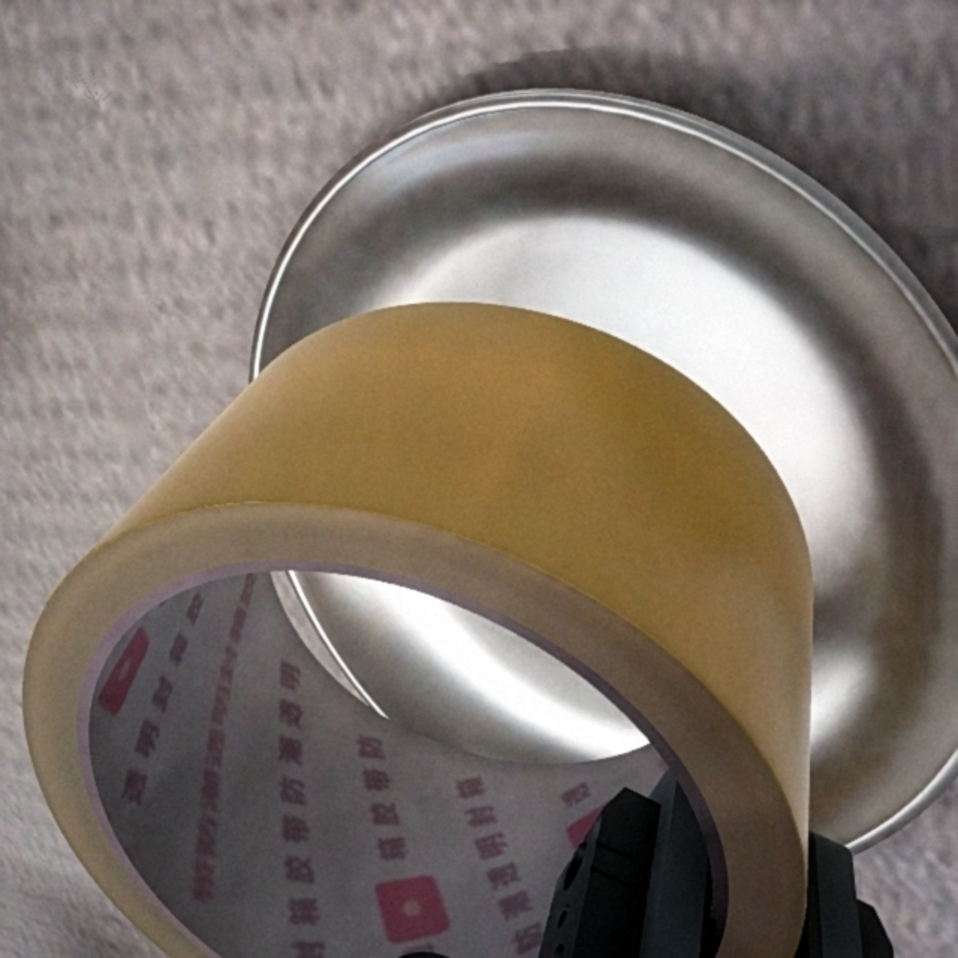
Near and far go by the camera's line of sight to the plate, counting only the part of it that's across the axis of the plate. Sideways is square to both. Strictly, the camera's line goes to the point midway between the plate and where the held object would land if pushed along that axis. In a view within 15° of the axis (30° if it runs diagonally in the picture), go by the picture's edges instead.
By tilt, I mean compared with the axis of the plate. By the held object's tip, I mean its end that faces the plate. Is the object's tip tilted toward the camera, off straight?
No.
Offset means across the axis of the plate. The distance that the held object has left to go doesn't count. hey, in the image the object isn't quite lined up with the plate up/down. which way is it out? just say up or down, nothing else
up
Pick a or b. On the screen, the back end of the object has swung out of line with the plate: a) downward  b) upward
a
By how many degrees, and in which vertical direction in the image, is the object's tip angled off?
16.3° up
